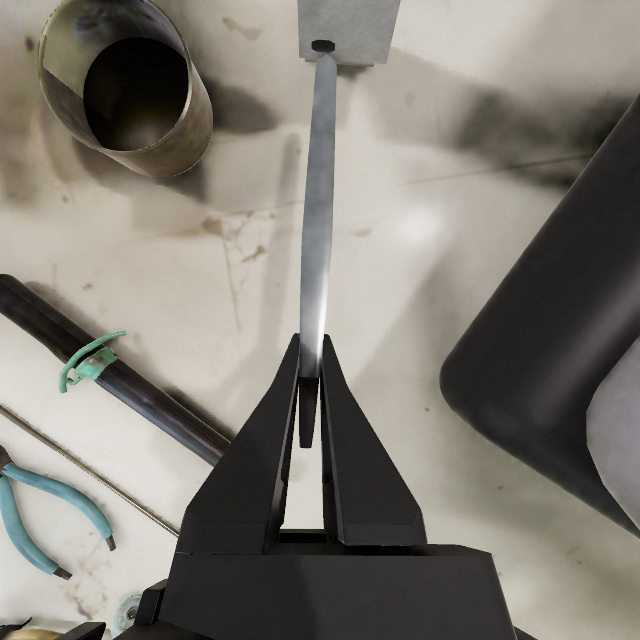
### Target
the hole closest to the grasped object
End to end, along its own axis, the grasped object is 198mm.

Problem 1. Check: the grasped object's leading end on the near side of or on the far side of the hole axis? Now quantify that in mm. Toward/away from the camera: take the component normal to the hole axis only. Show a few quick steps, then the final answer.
Leading end at (326, 58), hole at (323, 46)
Gap along the axis ≈ 4.9 mm
Pushed straight in, it lands at (327, 52)
Its miss has a component of 6.2 px to the far side
Scale that way ≈ 2.49 px/mm
Offset = 6.2 / 2.49 = 2.5 mm
=> 2.5 mm to the far side

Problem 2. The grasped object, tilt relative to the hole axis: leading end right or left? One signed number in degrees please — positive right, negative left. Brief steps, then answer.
Leading end at (326, 58)
50 mm back along its center line: (322, 144)
If it were straight, that would be at (323, 124)
The difference has a component of 0.1 px right
At about 2.01 px/mm, that's 0.1 / 2.01 = 0.0 mm
Its rear end leans asin(0.0 / 50) = 0° that way
=> 0

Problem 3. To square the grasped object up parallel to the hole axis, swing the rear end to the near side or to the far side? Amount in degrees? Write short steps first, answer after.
If it were straight, the grasped object would be seen about 26° from end-on
It's seen about 38° from end-on
Its rear end leans 38 - 26 = 12° to the far side, so its leading end points to the near side
=> 12° to the near side

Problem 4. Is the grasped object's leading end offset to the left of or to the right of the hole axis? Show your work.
Leading end at (326, 58), hole at (323, 46)
Gap along the axis ≈ 4.9 mm
Pushed straight in, it lands at (327, 52)
Its miss has a component of 4.2 px right
Scale that way ≈ 1.86 px/mm
Offset = 4.2 / 1.86 = 2.3 mm
=> right

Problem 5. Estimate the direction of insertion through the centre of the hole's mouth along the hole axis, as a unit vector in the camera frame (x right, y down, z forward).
[0.04, -0.95, 0.30]

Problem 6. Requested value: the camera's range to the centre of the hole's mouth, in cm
19.7 cm

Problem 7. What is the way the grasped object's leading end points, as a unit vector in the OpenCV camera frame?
[0.05, -0.99, 0.09]

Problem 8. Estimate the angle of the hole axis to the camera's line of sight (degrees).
24

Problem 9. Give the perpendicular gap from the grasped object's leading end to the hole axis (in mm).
3.4
